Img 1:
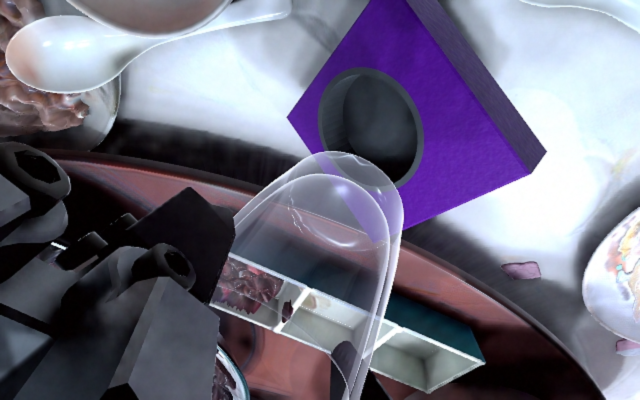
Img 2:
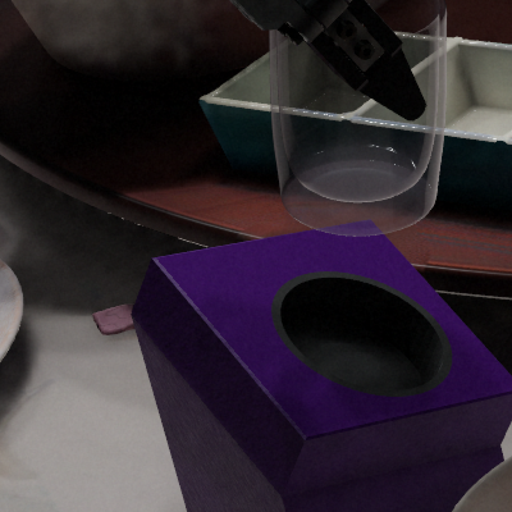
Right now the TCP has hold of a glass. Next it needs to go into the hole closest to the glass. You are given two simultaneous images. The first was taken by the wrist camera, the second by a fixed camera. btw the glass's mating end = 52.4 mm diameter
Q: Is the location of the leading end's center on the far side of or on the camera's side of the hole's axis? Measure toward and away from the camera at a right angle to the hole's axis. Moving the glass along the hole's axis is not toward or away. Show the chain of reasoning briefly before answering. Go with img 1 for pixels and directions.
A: Img 1: leading end at [342, 205], hole at [364, 134]
Img 2: leading end at [358, 197], hole at [362, 333]
Let g be the gap along the axis, d the offset away from img 1's camera, and s the offset downward in img 1
s ≈ 21.6 mm
In img 1 it looks 20.3 mm out along the axis: 0.64 g + 0.76 d - 0.08 s = 20.3
In img 2 it looks -17.5 mm across the axis (right is positive): 0.71 d - 0.7 s = -17.5
Solving: g = 38.4 mm, d = -3.4 mm
=> camera's side

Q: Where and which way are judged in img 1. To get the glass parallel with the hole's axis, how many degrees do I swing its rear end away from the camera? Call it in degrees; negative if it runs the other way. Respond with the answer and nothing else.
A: +14
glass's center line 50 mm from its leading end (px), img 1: [285, 301]
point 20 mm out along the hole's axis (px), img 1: [338, 148]
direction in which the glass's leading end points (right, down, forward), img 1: [0.38, -0.53, 0.76]
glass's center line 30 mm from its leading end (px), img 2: [358, 114]
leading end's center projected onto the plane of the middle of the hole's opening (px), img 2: [321, 290]
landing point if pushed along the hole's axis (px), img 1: [392, 170]

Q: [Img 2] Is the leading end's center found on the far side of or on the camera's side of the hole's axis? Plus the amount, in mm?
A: far side, 13.3 mm

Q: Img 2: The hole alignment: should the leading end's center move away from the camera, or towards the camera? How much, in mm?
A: towards, 13.3 mm
